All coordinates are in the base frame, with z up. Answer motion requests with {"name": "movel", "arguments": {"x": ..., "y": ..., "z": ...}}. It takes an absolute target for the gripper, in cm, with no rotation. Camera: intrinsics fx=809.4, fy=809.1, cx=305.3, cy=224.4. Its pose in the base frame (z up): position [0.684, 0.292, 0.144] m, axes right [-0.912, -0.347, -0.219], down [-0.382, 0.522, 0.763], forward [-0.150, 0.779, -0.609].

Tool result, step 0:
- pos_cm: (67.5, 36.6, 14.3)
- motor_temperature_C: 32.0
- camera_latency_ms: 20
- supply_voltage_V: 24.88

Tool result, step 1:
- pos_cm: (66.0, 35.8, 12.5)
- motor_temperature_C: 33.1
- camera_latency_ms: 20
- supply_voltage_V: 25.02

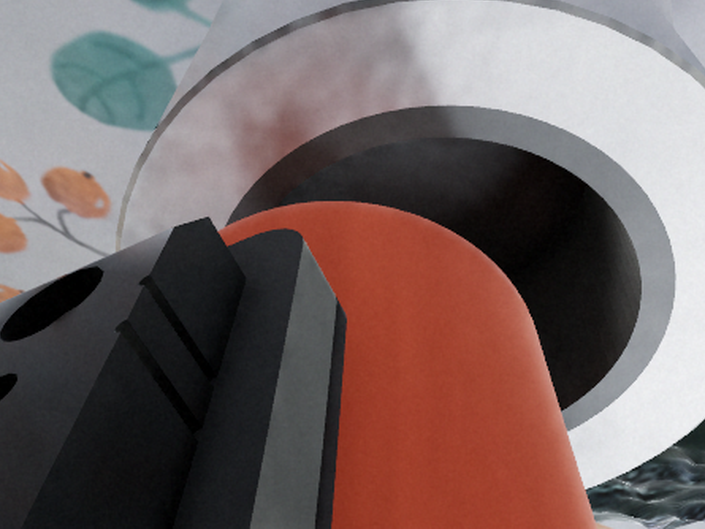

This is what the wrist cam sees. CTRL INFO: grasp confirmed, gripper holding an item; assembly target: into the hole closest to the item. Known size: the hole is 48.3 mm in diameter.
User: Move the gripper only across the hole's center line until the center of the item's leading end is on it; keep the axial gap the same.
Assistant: {"name": "movel", "arguments": {"x": 65.0, "y": 35.4, "z": 12.4}}

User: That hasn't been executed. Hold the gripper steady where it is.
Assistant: {"name": "movel", "arguments": {"x": 66.0, "y": 35.8, "z": 12.5}}

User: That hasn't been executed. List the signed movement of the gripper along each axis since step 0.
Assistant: (-1.5, -0.8, -1.8)
